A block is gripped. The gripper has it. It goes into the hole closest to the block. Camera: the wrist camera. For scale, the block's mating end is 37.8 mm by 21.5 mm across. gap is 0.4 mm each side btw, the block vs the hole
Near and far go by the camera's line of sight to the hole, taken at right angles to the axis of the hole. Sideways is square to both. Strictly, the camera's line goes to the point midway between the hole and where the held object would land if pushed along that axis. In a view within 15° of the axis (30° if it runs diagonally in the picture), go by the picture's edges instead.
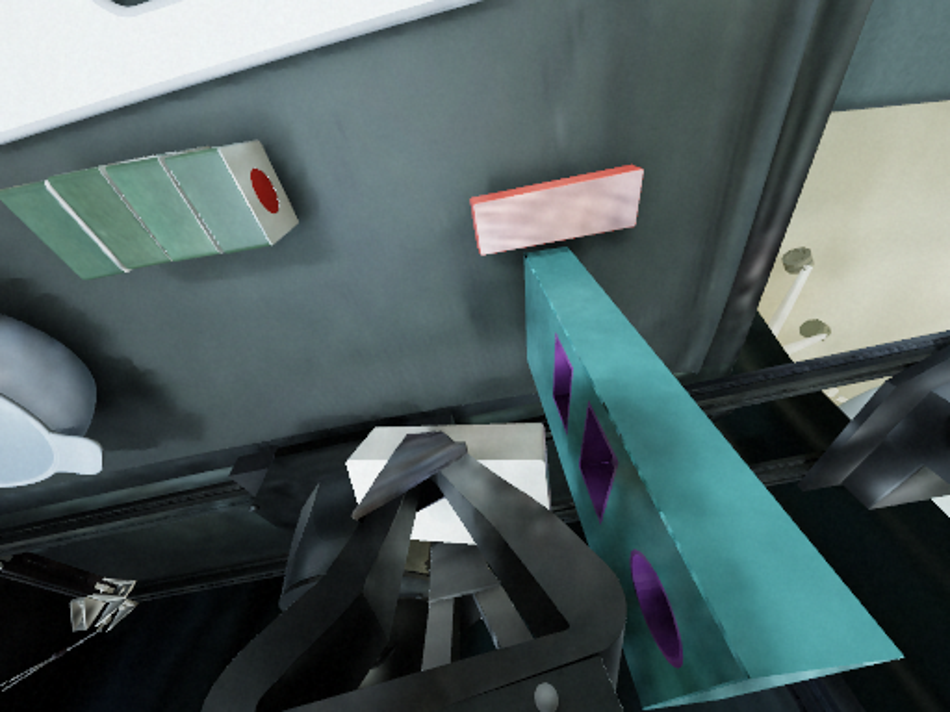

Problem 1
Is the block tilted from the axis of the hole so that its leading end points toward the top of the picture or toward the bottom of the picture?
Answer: down

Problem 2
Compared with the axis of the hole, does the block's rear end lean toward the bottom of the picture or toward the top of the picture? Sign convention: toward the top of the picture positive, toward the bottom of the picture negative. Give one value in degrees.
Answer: +10

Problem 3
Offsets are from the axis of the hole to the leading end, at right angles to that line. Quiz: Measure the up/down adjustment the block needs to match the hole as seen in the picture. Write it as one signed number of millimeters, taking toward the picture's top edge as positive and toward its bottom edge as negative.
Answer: +4.7 mm

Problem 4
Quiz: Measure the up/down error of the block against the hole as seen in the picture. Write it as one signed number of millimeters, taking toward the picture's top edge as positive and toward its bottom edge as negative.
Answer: -4.7 mm

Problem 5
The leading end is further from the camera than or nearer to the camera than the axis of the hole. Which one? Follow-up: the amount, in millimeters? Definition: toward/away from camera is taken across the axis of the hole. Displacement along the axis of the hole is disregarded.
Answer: Unclear from this view: probably between 7.0 mm nearer and 4.0 mm further. A closer look or another angle would help.

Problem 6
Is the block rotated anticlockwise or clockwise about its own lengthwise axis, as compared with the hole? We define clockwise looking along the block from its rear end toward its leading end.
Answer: anticlockwise

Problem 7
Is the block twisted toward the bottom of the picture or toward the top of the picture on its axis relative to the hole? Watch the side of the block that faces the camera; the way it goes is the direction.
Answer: up

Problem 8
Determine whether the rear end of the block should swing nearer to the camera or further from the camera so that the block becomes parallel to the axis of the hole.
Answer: nearer
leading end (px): [550, 485]
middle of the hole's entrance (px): [594, 464]
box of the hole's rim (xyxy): [580, 406, 615, 519]
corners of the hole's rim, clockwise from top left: [589, 406], [615, 462], [600, 519], [580, 466]
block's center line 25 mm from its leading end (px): [481, 482]
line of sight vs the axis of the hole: 74°
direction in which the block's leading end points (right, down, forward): [0.98, -0.05, -0.21]
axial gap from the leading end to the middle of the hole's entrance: 17.5 mm
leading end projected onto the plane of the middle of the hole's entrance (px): [598, 478]
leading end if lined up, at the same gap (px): [547, 471]
